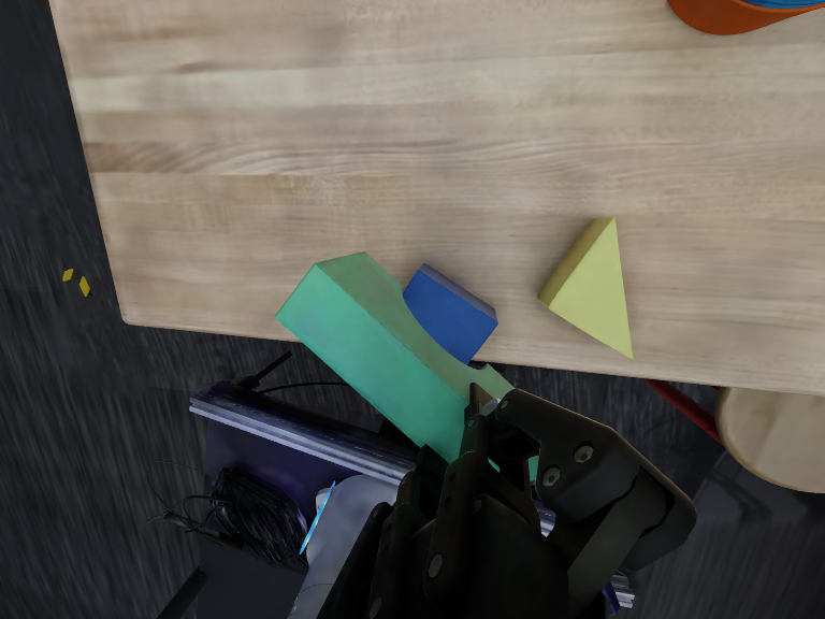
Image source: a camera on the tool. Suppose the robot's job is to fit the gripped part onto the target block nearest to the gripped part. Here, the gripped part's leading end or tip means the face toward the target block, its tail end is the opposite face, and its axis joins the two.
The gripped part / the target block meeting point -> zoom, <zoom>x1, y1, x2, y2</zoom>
<zoom>300, 180, 550, 430</zoom>
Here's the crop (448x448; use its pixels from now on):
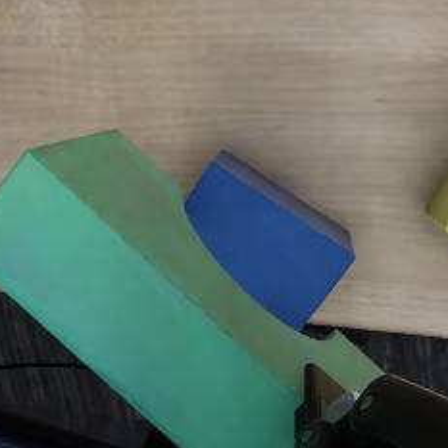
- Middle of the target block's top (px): (237, 276)
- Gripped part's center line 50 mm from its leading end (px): (208, 343)
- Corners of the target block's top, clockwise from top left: (210, 159), (359, 256), (261, 383), (126, 294)
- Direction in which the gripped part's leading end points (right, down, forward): [0.18, -0.25, 0.95]
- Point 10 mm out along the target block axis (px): (234, 284)
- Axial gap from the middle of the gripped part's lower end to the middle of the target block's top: 27.2 mm
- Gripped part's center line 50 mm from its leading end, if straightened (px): (208, 346)
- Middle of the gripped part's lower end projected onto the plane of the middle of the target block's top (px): (238, 267)
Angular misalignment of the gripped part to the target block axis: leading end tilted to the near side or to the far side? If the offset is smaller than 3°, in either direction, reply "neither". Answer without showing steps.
neither
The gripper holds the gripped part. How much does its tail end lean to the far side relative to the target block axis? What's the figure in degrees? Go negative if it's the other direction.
-1
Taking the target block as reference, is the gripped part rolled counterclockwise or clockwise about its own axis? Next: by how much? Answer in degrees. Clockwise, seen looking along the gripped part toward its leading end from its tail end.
Clockwise, 9°
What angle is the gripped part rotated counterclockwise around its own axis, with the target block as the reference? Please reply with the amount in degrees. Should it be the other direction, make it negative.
-9
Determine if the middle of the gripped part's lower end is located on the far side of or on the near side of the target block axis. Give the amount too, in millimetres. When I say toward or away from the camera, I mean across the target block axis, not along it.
Near side, 4.1 mm
